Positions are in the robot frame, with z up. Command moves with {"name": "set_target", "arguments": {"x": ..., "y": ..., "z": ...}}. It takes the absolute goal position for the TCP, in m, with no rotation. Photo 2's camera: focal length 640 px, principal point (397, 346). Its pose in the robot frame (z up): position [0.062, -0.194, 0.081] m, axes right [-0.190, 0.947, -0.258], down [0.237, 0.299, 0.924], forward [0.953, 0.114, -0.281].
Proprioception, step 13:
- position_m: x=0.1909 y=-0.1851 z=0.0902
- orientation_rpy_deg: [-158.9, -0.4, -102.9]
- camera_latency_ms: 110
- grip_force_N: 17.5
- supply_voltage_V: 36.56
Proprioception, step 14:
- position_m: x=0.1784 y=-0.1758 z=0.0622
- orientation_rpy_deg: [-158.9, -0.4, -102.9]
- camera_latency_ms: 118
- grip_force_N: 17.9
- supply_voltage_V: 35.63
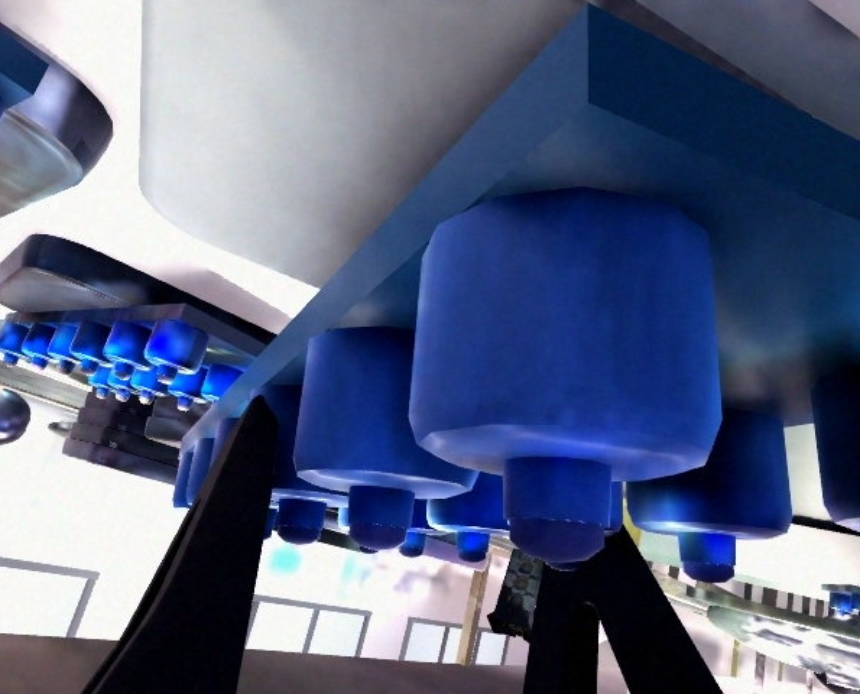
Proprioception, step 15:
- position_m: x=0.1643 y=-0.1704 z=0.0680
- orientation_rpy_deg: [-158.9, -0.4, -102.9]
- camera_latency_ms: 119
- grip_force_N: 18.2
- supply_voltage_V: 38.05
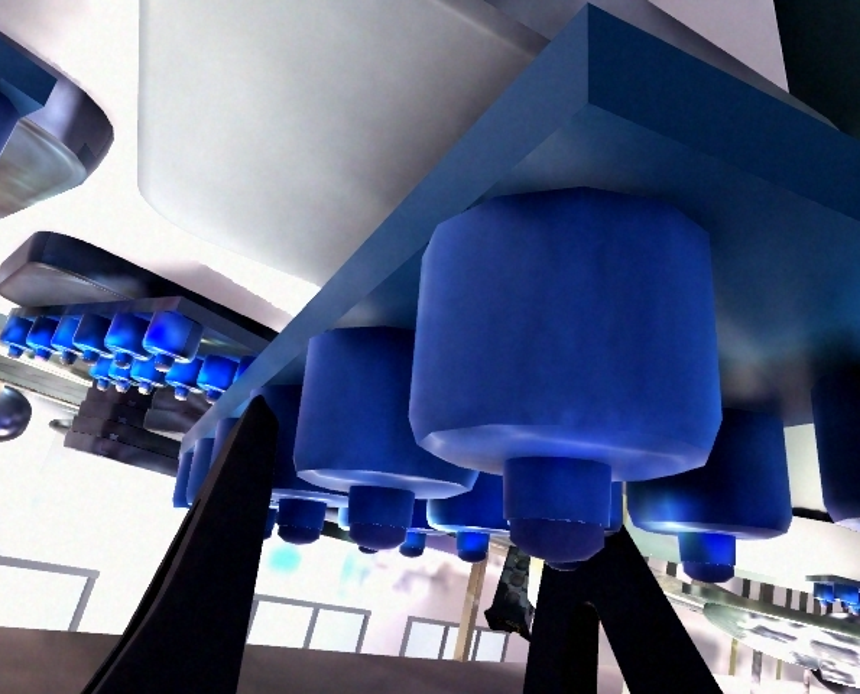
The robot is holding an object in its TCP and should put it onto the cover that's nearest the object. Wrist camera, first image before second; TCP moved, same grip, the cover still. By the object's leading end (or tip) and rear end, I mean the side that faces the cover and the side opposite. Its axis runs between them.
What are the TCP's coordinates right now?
x=0.1643 y=-0.1704 z=0.0680
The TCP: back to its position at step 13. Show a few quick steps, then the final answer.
Now at x=0.1643 y=-0.1704 z=0.0680
Move by x=0.0266 y=-0.0147 z=0.0222
x: 0.1643 + 0.0266 = 0.1909
y: -0.1704 - 0.0147 = -0.1851
z: 0.0680 + 0.0222 = 0.0902
Answer: {"name": "set_target", "arguments": {"x": 0.1909, "y": -0.1851, "z": 0.0902}}
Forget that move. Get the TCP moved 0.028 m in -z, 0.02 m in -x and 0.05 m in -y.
{"name": "set_target", "arguments": {"x": 0.1443, "y": -0.2204, "z": 0.0400}}
